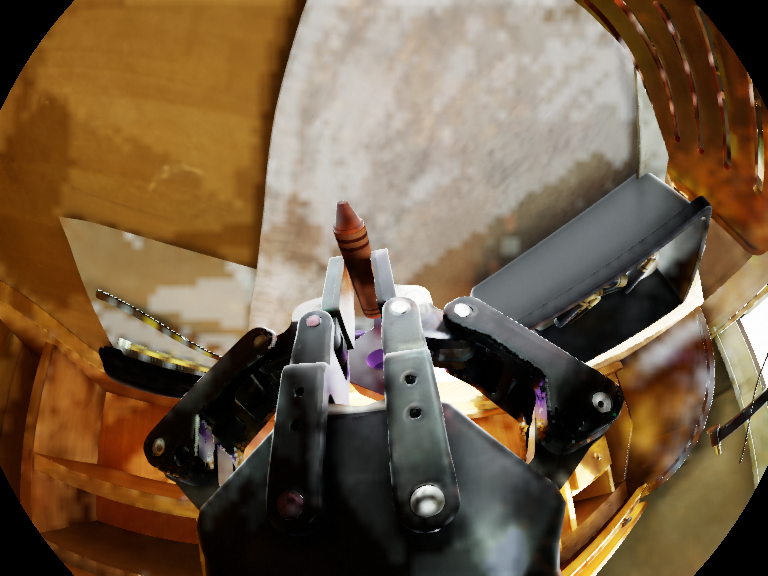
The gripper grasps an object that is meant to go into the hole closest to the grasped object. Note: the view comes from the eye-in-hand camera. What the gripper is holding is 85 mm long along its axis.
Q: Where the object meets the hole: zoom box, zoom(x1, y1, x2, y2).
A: zoom(300, 270, 460, 430)
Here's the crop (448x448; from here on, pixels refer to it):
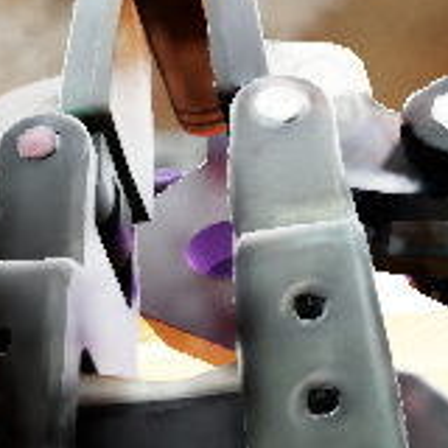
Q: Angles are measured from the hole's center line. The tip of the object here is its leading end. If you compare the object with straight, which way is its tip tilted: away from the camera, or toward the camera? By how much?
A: Away from the camera, 4 degrees
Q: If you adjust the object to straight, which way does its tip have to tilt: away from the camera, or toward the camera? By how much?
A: Toward the camera, 4 degrees
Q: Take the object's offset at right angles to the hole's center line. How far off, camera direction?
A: 25.8 mm too far from the camera.
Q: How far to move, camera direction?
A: 25.8 mm toward the camera.
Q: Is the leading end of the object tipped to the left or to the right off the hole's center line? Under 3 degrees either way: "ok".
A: ok
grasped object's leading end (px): (209, 122)
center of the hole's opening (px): (229, 247)
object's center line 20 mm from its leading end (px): (195, 73)
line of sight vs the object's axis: 28 degrees
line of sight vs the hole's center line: 23 degrees
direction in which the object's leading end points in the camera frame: [0.11, 0.53, 0.84]
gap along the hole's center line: 5.3 mm
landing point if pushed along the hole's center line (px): (213, 134)
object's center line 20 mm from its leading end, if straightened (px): (192, 68)
